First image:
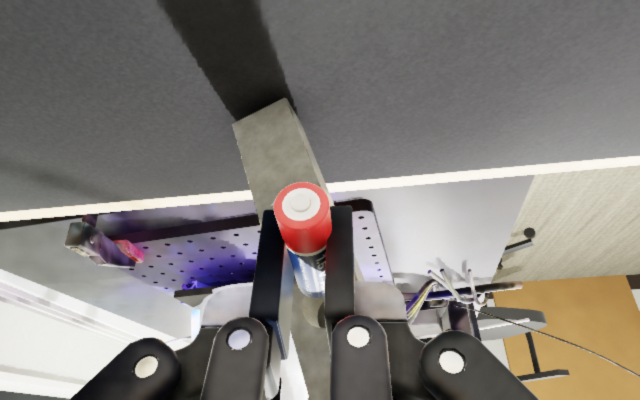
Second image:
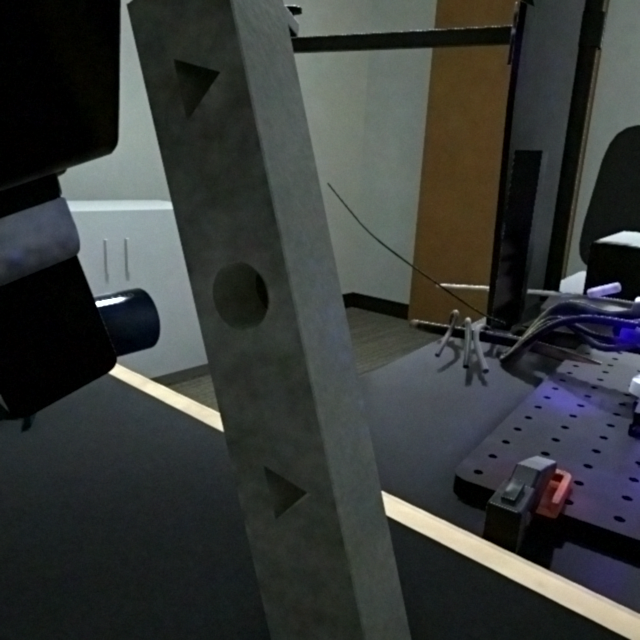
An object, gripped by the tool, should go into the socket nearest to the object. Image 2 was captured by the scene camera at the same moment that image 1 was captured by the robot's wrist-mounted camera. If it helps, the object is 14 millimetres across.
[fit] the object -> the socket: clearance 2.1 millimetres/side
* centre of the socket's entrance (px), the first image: (323, 304)
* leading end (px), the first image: (317, 279)
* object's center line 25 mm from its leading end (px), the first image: (310, 247)
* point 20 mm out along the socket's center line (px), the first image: (306, 290)
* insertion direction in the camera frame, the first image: [0.31, 0.45, 0.84]
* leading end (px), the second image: (146, 317)
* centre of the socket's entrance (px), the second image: (239, 296)
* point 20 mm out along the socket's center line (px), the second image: (186, 310)
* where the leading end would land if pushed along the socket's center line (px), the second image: (221, 298)
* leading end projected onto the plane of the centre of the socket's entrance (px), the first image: (338, 298)

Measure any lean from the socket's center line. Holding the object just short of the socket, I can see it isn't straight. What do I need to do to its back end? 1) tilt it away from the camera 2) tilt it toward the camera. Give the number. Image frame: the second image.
2

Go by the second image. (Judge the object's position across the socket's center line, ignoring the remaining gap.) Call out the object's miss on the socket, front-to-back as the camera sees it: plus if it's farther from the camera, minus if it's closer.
+6.3 mm
